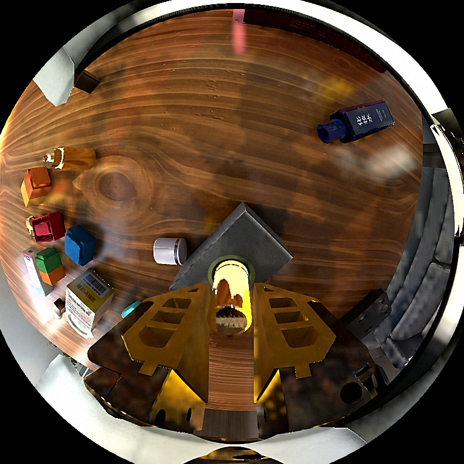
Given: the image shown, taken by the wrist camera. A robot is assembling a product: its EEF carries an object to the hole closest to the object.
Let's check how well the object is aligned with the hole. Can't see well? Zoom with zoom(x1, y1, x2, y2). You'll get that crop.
zoom(160, 230, 280, 350)
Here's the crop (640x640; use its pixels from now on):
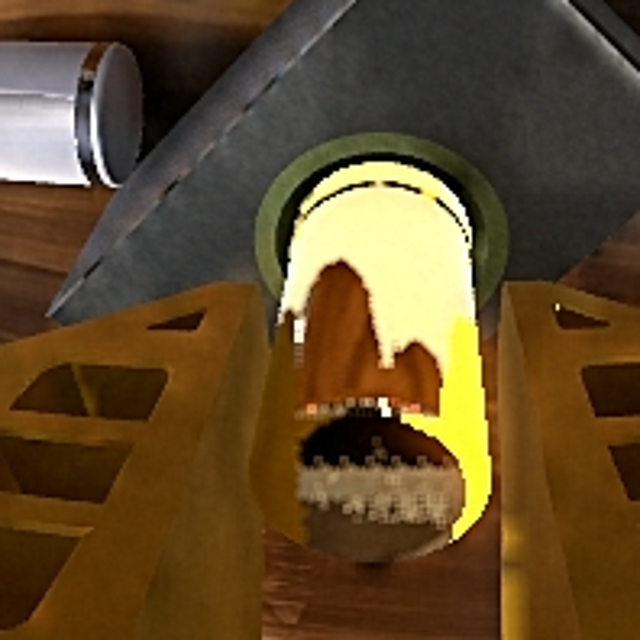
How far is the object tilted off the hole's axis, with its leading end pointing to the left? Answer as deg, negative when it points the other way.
0
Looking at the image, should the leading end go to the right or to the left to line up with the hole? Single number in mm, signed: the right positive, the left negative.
0.0
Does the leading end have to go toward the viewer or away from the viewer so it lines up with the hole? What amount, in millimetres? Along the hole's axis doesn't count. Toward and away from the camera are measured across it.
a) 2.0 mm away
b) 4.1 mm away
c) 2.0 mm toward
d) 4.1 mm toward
a
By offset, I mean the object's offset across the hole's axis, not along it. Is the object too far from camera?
No
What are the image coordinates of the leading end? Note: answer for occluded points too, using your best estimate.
[381, 240]
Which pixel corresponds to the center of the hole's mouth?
[381, 247]
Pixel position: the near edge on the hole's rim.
[384, 152]
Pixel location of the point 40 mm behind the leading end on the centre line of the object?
[371, 484]
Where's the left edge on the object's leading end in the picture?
[293, 236]
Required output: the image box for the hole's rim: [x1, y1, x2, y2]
[276, 152, 488, 331]
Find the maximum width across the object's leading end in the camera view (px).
176 px
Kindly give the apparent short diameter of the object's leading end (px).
147 px
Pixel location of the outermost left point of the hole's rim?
[275, 243]
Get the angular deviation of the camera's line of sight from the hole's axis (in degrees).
32 degrees
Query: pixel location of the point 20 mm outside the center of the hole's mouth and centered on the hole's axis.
[378, 347]
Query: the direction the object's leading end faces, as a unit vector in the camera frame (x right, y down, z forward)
[0.02, -0.31, 0.95]
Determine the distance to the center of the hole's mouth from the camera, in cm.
11.5 cm
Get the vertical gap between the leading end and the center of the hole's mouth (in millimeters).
1.4 mm
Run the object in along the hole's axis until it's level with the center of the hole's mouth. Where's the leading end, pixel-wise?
[382, 234]
